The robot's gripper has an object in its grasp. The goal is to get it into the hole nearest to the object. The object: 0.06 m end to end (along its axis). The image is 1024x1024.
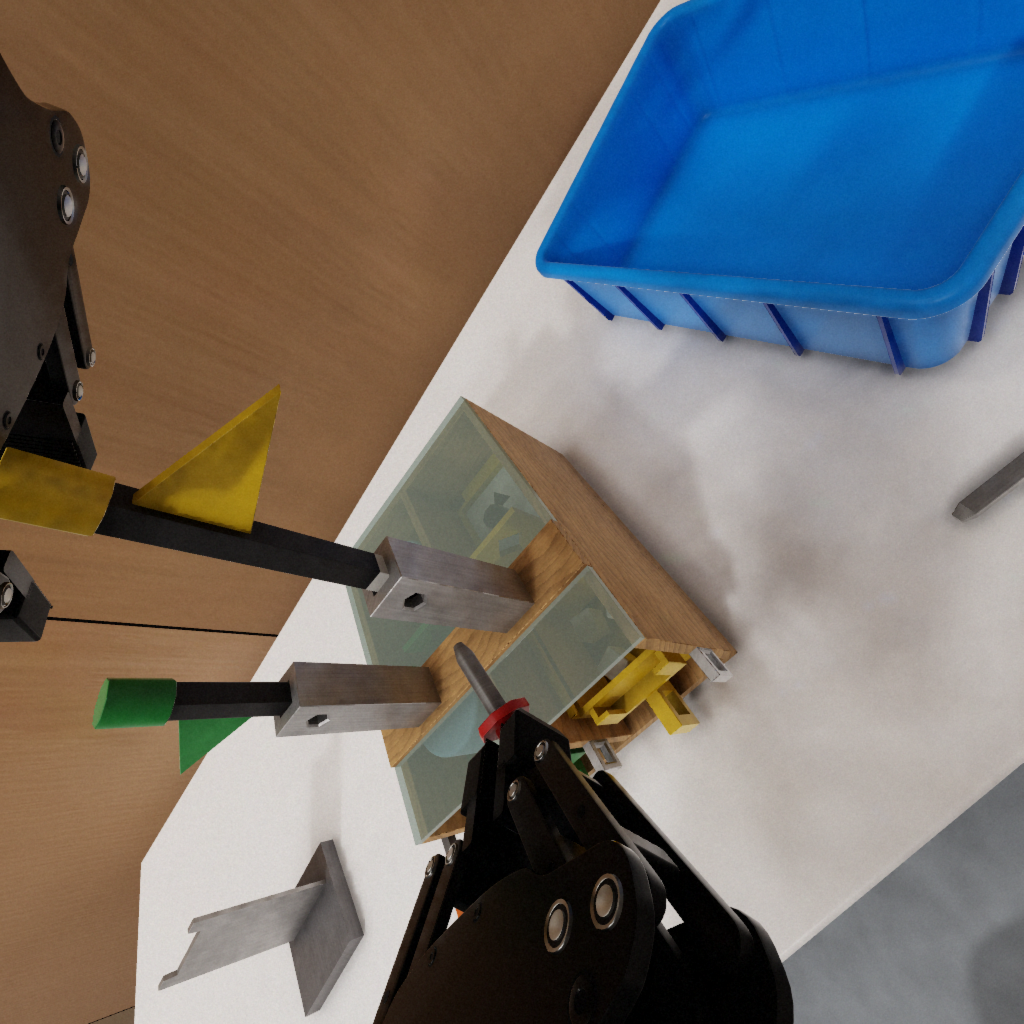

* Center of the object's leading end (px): (457, 644)
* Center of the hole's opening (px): (414, 602)
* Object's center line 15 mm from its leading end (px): (480, 682)
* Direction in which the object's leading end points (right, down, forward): [-0.55, -0.62, 0.56]
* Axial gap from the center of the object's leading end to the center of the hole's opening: 20 mm
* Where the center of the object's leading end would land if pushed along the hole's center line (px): (437, 598)
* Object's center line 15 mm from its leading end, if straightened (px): (474, 684)
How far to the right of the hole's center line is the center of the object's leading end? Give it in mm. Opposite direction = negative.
8
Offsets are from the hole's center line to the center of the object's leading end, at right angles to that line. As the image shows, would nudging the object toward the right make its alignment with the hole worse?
Yes
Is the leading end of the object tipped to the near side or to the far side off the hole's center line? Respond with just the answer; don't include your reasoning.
Near side
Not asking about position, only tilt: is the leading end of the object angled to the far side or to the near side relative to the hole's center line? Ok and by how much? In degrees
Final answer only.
4° to the near side
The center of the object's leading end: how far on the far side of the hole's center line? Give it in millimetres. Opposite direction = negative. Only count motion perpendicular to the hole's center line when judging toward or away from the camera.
3
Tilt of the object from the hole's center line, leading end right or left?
Left
